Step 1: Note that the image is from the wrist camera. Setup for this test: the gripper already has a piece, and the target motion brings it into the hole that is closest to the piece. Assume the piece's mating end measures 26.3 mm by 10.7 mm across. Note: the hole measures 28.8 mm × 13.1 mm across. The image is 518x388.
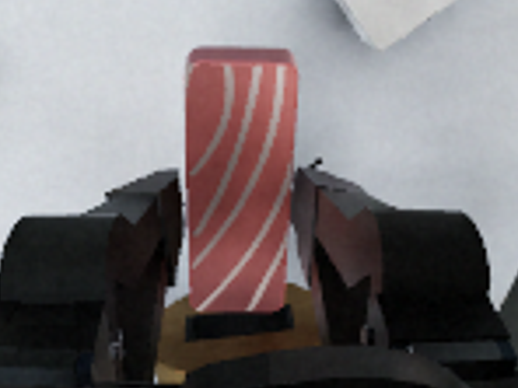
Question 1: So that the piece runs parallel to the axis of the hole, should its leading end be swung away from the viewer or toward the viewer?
toward

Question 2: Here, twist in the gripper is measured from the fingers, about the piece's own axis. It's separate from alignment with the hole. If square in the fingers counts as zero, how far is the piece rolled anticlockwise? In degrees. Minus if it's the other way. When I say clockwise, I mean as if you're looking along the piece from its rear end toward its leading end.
1

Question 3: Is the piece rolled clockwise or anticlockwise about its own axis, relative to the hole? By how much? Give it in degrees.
clockwise, 1 degree

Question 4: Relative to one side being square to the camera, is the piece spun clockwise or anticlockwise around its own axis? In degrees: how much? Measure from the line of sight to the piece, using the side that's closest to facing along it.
anticlockwise, 2 degrees

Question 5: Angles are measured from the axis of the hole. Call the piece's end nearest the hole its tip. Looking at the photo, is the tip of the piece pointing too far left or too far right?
It's pointing too far left.

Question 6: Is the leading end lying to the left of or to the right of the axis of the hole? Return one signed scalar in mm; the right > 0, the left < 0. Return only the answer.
0.4

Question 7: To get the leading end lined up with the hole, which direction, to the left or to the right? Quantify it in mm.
left, 0.4 mm
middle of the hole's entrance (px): [238, 323]
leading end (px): [236, 300]
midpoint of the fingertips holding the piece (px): [237, 189]
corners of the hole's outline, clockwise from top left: [191, 317], [285, 305], [289, 328], [189, 340]
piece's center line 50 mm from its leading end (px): [239, 148]
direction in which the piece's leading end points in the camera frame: [-0.06, 0.87, 0.49]
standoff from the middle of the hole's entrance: 7.9 mm
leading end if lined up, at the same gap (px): [235, 300]
